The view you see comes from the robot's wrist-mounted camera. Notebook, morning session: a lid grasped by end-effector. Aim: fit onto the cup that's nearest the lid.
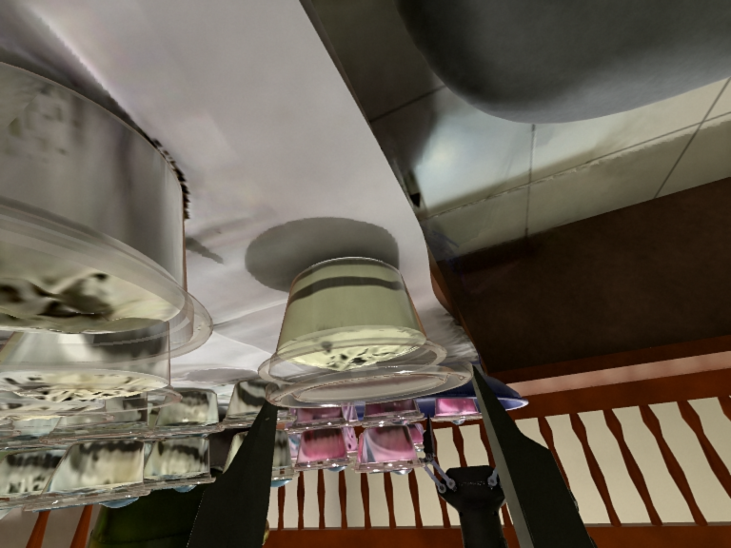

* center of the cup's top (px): (354, 369)
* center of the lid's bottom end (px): (370, 382)
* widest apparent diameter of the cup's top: 192 px
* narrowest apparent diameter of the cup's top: 38 px
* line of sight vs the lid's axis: 81 degrees
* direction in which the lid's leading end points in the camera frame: [-0.10, -0.87, 0.48]
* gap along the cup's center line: 6.9 mm
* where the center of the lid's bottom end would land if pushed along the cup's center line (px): (368, 364)
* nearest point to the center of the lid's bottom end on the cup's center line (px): (356, 386)
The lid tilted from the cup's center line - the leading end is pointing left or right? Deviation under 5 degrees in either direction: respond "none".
none
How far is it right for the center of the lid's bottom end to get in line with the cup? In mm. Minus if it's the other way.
-5.9
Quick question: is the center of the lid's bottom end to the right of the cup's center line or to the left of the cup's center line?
right
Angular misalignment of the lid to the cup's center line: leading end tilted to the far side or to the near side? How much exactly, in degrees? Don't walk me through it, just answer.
far side, 1 degree
